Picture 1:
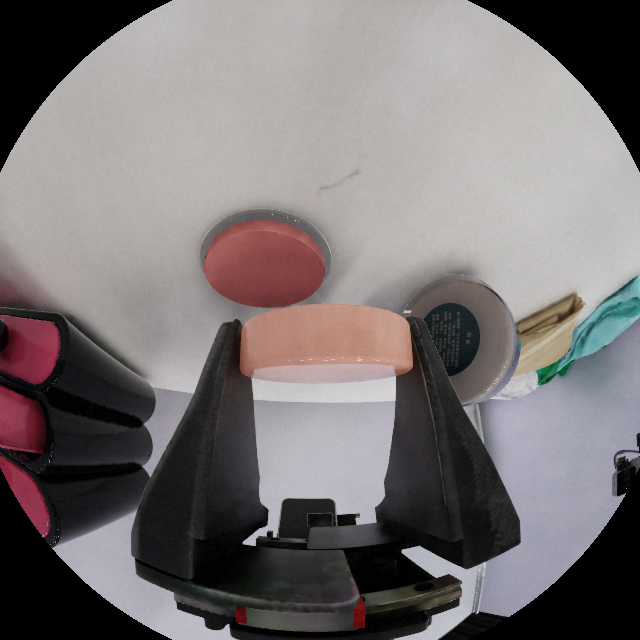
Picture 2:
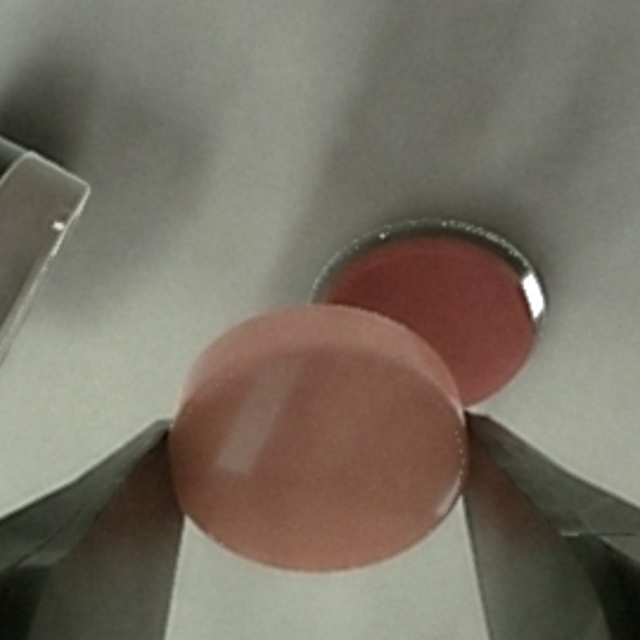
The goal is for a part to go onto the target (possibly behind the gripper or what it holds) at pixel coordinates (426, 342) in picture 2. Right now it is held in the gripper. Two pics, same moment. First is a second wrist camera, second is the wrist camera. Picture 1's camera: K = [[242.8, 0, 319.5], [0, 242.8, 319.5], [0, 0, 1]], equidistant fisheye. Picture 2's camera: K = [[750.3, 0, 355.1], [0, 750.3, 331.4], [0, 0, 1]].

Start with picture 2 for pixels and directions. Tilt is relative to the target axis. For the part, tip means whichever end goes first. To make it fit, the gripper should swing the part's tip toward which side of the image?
Right
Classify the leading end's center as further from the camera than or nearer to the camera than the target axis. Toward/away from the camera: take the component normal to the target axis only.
nearer
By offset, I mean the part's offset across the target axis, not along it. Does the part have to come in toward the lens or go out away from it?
out
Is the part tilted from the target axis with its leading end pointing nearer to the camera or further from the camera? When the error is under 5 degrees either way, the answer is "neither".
further
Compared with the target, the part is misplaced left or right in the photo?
Left
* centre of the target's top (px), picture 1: (263, 277)
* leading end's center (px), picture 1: (325, 336)
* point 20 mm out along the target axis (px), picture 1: (259, 322)
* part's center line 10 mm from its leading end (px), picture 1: (326, 365)
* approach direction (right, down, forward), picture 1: [-0.05, -0.88, 0.47]
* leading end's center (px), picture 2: (319, 426)
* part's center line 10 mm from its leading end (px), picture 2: (319, 460)
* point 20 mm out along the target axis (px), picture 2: (432, 407)
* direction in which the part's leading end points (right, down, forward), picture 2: [-0.03, -0.53, 0.85]
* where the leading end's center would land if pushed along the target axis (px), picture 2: (324, 339)
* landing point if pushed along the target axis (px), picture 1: (321, 275)
